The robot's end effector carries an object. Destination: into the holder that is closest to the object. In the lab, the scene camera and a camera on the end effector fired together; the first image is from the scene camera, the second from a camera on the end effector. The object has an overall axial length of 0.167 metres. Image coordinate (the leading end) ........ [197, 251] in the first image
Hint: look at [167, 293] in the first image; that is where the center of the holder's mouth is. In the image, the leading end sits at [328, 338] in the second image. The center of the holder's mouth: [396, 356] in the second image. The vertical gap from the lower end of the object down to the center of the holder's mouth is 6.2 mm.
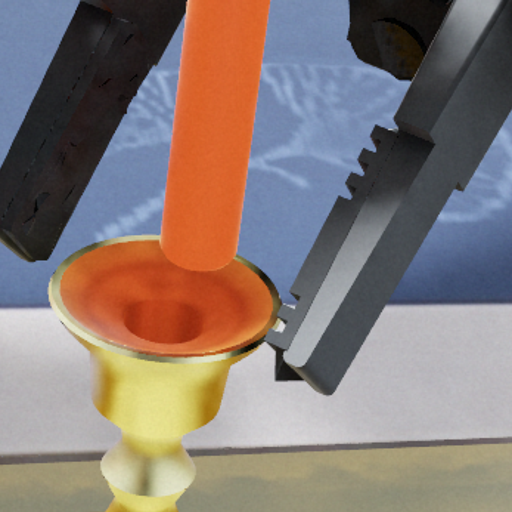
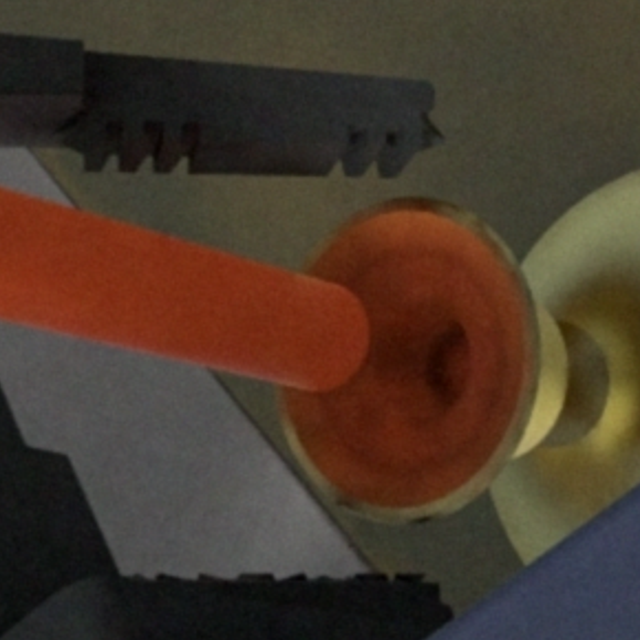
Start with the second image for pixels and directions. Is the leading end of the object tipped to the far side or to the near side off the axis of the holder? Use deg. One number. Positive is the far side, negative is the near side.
2
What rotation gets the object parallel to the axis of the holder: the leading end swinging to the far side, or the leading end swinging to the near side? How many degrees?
Near side, 2°
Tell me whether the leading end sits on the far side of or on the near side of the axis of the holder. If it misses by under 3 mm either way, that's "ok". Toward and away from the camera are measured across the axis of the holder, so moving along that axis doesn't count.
Far side
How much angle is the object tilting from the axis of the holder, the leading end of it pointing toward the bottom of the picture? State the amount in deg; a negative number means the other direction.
3
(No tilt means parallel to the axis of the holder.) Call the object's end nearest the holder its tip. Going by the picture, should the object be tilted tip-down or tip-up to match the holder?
tip-up
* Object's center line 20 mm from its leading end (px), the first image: [211, 138]
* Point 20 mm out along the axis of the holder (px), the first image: [179, 178]
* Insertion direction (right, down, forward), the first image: [-0.17, 0.83, 0.53]
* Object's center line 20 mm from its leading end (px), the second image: [216, 309]
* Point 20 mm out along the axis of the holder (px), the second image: [282, 337]
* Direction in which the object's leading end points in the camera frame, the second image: [0.61, 0.27, 0.74]
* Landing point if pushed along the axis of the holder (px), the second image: [362, 344]
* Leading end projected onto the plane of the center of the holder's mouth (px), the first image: [193, 286]
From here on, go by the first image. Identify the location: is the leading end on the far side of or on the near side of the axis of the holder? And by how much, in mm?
Far side, 3 mm
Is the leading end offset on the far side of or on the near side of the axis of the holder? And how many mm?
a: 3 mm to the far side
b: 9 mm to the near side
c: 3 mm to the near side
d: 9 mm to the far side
a
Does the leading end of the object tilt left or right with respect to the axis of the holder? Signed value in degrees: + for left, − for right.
0
